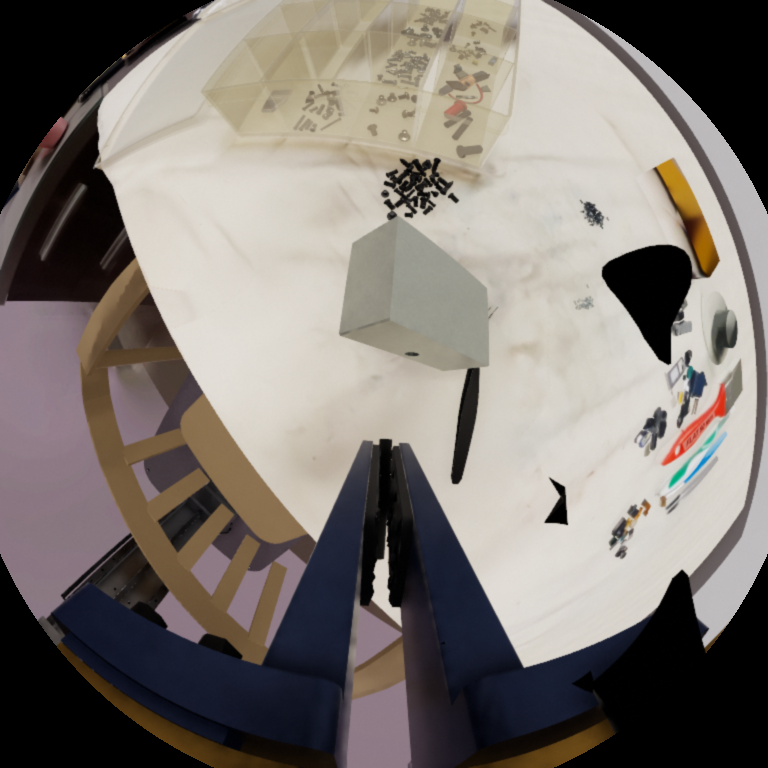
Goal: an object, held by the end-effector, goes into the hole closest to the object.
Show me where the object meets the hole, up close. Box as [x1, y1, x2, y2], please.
[280, 330, 510, 560]
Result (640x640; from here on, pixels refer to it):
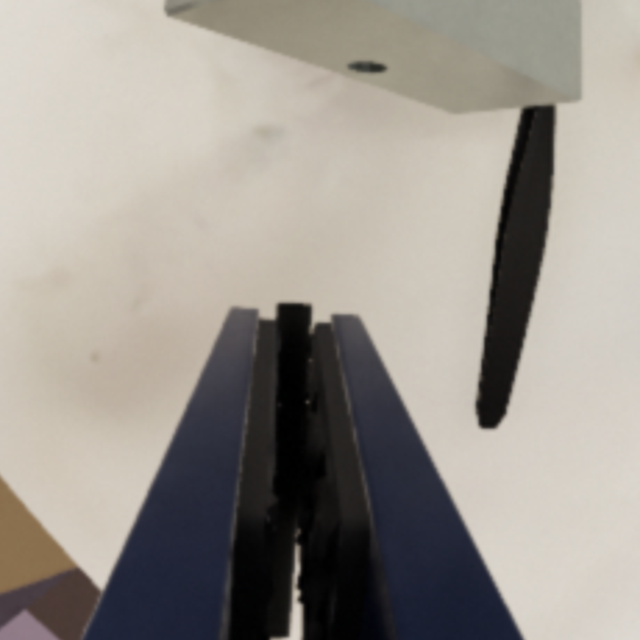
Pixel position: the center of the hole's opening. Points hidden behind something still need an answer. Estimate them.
(367, 67)
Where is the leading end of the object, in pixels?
(294, 304)
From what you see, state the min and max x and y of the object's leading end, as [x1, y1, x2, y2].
[276, 302, 312, 305]
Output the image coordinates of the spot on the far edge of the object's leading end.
(295, 305)
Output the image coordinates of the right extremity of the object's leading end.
(312, 305)
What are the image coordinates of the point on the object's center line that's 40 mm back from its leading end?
(274, 598)
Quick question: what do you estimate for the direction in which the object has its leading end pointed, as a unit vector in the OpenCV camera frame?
[0.07, -0.97, 0.25]
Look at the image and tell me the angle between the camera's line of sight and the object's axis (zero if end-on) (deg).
86 degrees
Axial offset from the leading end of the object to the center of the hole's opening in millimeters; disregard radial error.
33.5 mm
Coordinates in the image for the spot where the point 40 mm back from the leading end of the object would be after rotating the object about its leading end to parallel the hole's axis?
(270, 589)
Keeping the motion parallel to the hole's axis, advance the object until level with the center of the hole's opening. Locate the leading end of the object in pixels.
(314, 57)
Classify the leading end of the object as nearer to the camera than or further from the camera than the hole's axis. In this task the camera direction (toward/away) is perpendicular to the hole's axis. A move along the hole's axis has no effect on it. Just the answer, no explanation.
Nearer
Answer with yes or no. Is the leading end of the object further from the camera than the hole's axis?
No
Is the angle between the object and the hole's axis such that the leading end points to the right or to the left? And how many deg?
Left, 1 degree
